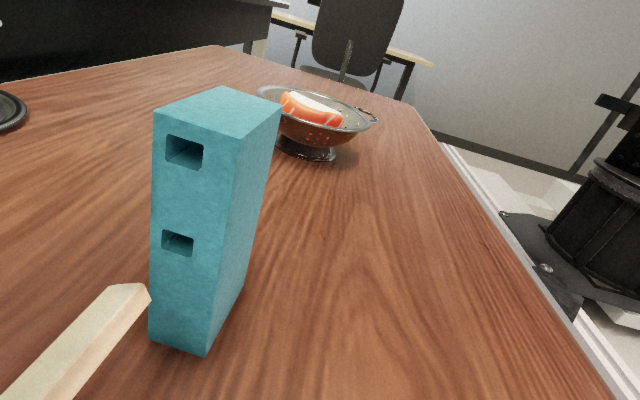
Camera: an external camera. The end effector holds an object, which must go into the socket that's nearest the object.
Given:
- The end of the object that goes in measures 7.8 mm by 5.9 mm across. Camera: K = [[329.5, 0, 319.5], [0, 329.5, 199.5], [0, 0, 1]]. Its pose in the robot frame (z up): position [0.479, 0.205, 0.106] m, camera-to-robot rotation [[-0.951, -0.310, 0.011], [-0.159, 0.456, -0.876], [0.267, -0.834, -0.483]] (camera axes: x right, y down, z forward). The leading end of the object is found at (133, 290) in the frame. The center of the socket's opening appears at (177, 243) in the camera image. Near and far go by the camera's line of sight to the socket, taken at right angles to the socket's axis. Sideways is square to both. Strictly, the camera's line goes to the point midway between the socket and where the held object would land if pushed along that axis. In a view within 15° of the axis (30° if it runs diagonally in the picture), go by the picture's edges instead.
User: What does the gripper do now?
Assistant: Twist the object 21° clockwise, as seen from its back end. Then guide it straight in.

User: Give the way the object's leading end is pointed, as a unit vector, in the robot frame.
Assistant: [0.01, -1.00, 0.04]

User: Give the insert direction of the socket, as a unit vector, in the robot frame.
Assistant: [0.00, -1.00, 0.00]

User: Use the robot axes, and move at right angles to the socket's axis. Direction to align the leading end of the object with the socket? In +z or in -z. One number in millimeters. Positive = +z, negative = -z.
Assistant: 0.0

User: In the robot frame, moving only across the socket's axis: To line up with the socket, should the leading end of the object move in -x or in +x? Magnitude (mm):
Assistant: +x, 0.1 mm
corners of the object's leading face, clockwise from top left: (113, 280), (144, 281), (153, 301), (123, 299)
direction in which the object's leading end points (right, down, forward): [0.16, -0.49, 0.86]
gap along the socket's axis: 17.8 mm
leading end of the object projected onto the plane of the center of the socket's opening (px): (177, 243)
